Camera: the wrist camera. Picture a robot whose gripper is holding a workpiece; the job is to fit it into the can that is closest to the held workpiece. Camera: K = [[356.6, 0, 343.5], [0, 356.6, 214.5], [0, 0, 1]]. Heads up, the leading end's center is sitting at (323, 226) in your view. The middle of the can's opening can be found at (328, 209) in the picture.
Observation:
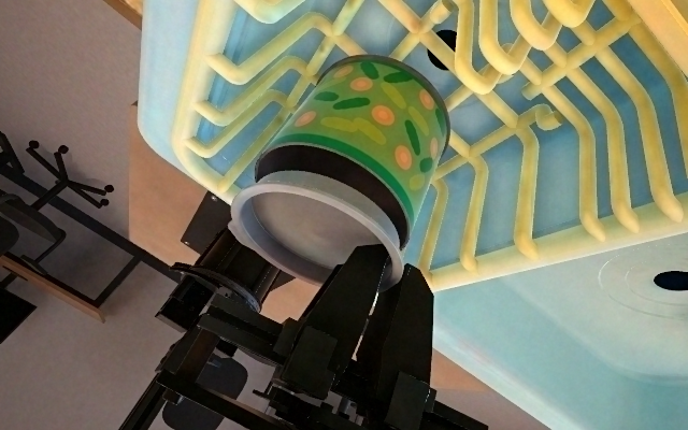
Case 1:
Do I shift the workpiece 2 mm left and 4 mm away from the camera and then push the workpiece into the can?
Not yet. That move goes the wrong way. Tilt the workpiece's back end 4 degrees left, pivoting on its leading end. Shift the workpiece 2 mm left and 4 mm towards the camera. Then guide it straight in.
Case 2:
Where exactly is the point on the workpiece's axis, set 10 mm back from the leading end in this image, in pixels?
(313, 247)
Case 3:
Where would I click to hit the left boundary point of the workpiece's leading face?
(253, 191)
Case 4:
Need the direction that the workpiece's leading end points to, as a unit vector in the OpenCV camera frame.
[0.33, -0.76, 0.56]
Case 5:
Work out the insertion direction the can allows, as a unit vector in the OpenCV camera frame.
[0.40, -0.73, 0.55]
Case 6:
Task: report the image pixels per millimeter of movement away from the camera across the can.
1.4
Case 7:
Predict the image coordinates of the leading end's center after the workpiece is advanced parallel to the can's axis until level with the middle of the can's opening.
(329, 216)
